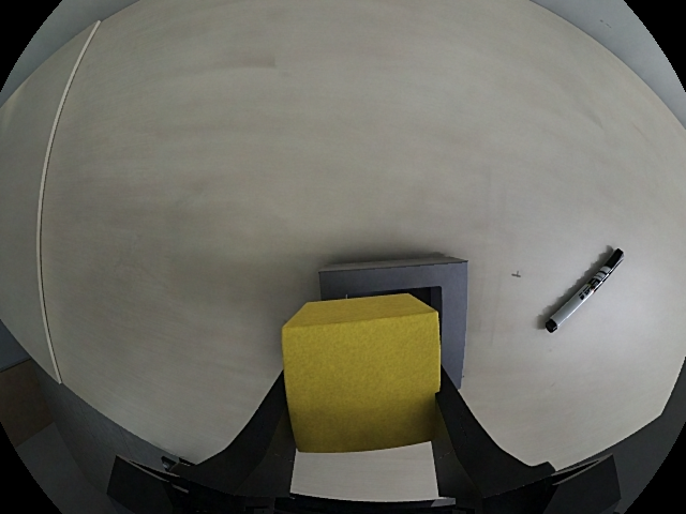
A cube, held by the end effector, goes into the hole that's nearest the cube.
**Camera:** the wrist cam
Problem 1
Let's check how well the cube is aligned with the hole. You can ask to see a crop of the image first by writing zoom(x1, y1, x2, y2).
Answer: zoom(190, 210, 460, 480)
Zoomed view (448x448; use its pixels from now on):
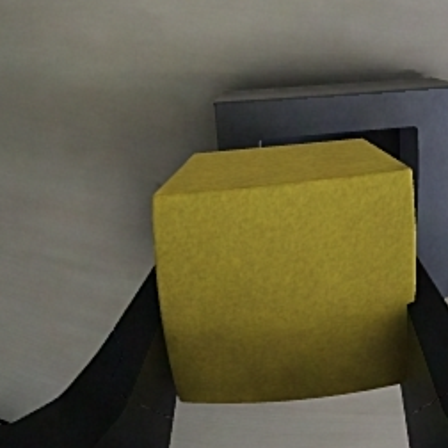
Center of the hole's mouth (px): (341, 209)
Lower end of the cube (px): (284, 228)
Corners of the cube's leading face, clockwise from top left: (189, 152), (365, 136), (371, 292), (209, 305)
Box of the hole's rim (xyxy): [255, 125, 419, 281]
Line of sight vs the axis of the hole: 24.0°
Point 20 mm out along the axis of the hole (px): (349, 229)
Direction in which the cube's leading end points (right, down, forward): [0.04, 0.01, 1.00]
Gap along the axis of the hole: 23.6 mm
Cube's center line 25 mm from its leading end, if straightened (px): (286, 261)
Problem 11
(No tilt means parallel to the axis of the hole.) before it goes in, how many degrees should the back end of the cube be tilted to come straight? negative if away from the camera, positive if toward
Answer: -5.2°
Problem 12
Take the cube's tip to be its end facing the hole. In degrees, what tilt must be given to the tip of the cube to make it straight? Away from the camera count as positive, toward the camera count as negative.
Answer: -5.2°
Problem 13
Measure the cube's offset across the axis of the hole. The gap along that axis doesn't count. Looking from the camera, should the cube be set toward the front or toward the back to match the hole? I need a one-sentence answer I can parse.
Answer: It should be set toward the back.
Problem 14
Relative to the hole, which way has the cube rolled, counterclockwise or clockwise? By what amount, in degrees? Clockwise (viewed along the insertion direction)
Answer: Counterclockwise, 1.5°
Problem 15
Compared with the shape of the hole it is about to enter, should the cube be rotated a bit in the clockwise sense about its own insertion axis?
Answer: Yes
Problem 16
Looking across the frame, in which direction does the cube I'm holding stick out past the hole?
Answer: To the left.
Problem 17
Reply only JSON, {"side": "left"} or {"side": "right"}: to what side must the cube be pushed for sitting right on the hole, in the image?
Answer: {"side": "right"}
